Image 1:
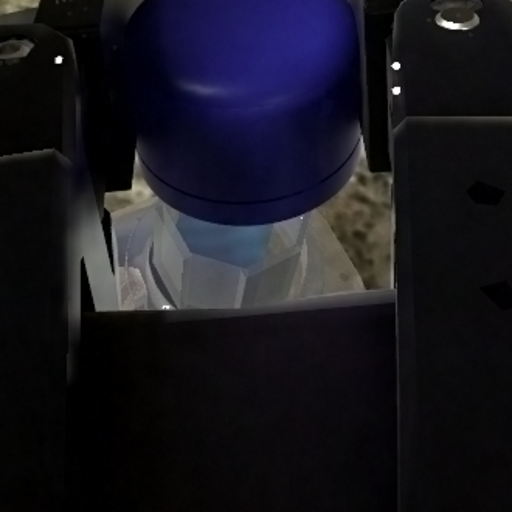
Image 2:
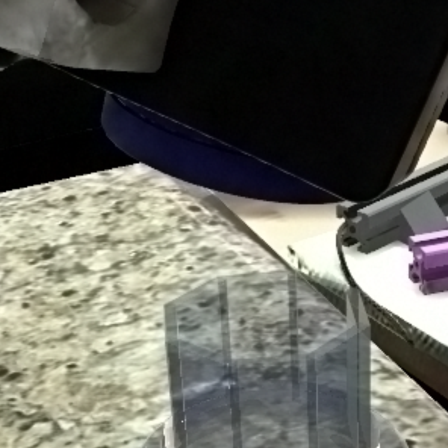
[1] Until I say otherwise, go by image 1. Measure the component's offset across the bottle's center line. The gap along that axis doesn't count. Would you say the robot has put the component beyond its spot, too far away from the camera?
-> No
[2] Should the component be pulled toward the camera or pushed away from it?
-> pushed
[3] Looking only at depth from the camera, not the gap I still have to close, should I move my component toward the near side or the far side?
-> Toward the far side.
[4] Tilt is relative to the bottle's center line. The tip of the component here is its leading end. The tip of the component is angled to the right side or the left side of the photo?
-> It is angled to the right side.
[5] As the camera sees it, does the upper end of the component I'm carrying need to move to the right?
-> Yes
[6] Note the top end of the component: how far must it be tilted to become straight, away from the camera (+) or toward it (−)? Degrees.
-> -13°
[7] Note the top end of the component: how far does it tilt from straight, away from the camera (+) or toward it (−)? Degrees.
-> 13°
